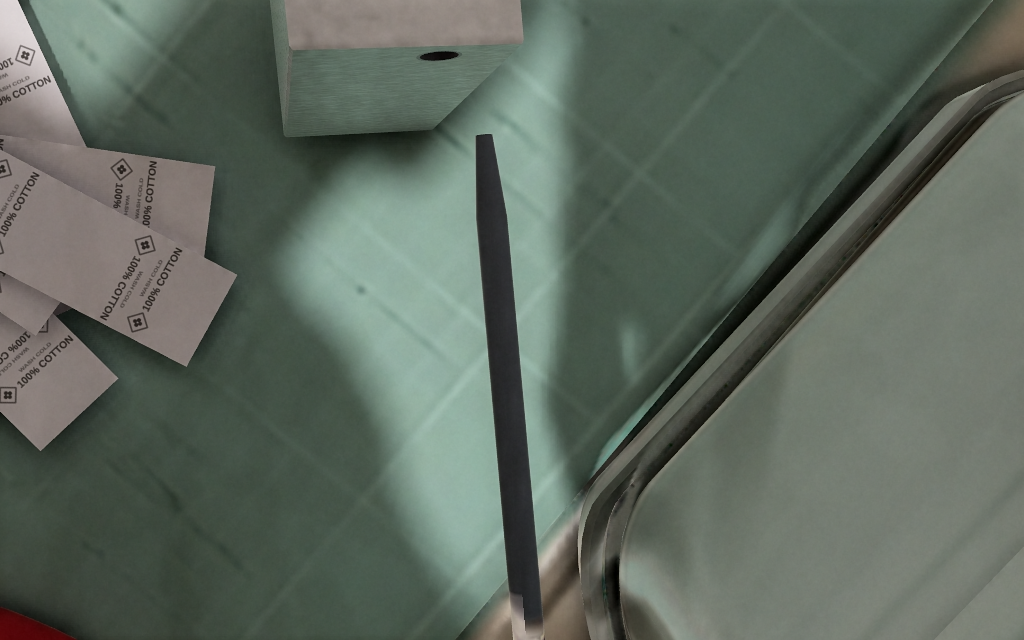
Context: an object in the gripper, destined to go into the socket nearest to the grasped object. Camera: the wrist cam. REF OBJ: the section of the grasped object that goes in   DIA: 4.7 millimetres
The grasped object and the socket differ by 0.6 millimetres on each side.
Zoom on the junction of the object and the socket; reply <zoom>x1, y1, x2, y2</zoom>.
<zoom>260, 0, 710, 450</zoom>
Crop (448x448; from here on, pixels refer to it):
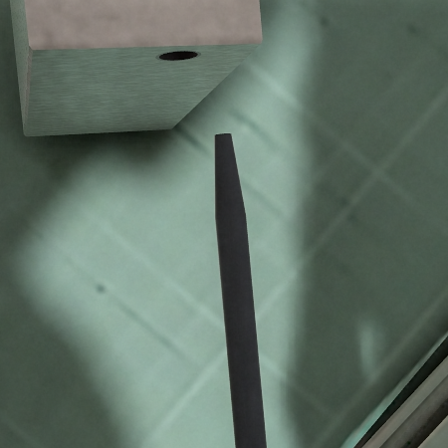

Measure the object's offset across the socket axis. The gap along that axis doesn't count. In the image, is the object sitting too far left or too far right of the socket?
Right

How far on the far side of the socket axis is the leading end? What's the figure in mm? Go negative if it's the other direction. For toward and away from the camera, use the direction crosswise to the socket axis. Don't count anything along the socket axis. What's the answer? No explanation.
-3.5

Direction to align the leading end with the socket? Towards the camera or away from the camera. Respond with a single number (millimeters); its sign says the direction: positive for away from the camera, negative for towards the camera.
+3.5
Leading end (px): (222, 134)
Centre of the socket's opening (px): (178, 55)
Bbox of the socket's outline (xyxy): [158, 51, 197, 60]
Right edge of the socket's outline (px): (198, 54)
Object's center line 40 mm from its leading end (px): (247, 403)
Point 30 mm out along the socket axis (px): (196, 256)
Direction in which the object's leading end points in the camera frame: [-0.09, -0.99, -0.07]
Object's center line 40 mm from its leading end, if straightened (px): (247, 403)
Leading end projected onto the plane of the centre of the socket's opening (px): (215, 47)
